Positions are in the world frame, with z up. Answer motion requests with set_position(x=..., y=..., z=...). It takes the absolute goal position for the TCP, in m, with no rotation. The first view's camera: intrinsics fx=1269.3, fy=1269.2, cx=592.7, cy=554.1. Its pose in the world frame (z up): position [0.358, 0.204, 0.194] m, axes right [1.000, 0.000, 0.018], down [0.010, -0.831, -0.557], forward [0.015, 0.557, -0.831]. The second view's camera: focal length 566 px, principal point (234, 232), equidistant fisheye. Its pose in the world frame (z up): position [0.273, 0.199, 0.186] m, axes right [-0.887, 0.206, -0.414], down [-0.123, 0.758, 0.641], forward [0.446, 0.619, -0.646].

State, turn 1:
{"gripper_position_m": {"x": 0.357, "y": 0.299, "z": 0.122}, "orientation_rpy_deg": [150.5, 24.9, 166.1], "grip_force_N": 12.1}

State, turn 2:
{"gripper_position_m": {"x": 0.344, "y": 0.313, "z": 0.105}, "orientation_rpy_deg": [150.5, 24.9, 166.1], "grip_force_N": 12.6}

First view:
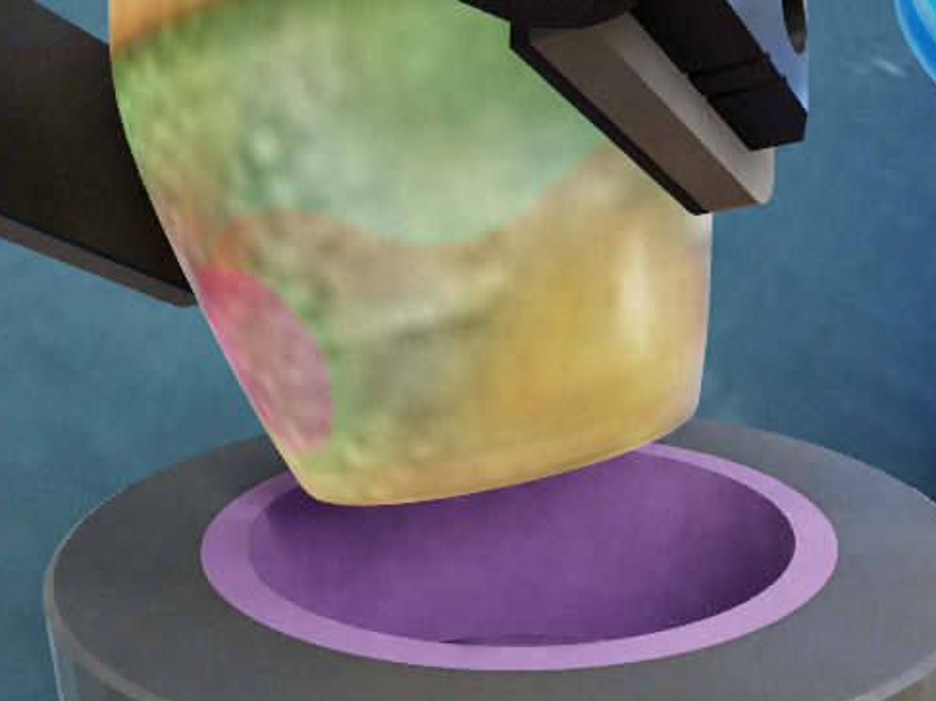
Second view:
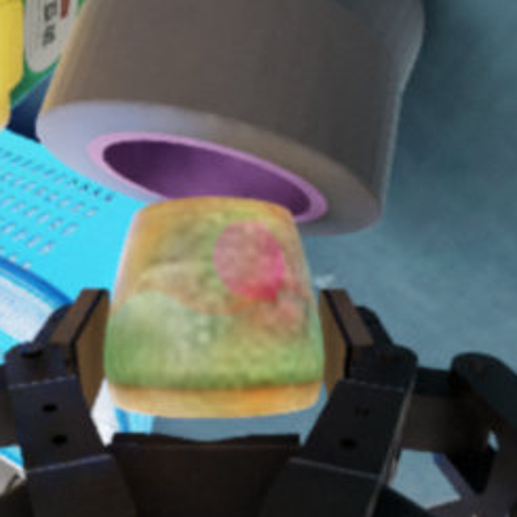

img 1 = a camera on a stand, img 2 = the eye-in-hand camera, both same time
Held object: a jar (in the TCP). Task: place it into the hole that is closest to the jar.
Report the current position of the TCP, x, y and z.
{"x": 0.344, "y": 0.313, "z": 0.105}

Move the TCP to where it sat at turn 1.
set_position(x=0.357, y=0.299, z=0.122)

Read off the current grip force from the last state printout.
12.6 N
